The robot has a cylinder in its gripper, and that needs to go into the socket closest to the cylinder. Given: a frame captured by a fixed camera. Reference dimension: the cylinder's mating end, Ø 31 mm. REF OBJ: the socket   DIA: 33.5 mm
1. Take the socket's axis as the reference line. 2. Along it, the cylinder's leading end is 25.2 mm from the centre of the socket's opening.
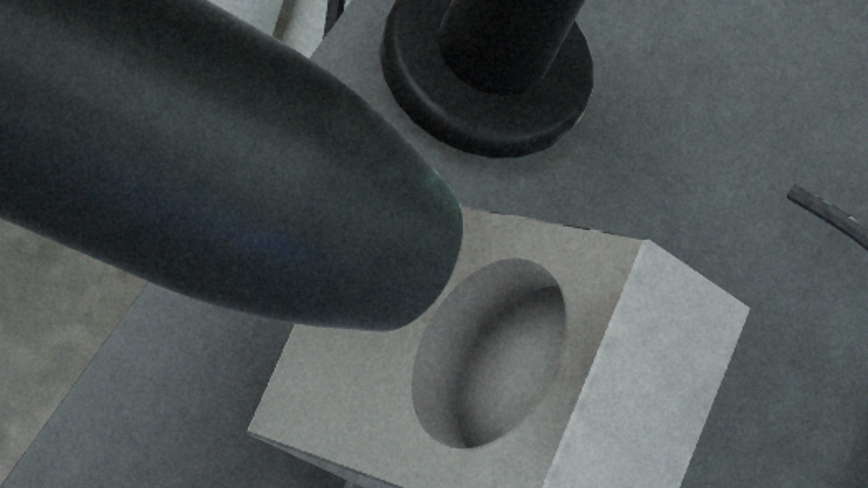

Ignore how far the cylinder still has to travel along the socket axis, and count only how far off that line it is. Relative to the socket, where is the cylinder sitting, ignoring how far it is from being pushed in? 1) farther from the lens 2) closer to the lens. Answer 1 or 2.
2
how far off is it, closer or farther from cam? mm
closer, 3.0 mm
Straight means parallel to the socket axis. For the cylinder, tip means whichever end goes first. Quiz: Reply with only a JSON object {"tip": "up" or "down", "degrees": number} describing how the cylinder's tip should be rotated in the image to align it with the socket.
{"tip": "down", "degrees": 3}
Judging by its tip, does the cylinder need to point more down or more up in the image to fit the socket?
down
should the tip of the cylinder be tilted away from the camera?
yes
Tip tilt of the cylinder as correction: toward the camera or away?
As correction, the tip should be tilted 2° away from the camera.
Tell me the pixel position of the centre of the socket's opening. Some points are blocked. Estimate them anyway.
x=486, y=351
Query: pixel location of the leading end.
x=413, y=258
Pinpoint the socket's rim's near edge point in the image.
x=547, y=387
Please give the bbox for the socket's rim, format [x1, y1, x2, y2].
[412, 258, 566, 448]
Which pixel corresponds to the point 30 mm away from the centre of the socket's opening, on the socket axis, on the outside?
x=358, y=279
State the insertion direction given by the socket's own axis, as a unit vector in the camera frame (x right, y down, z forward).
[0.64, 0.41, 0.64]
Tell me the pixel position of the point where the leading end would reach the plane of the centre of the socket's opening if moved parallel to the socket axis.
x=518, y=320
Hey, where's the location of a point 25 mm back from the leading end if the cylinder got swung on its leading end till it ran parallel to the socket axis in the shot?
x=296, y=189
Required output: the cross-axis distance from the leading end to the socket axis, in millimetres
7.6
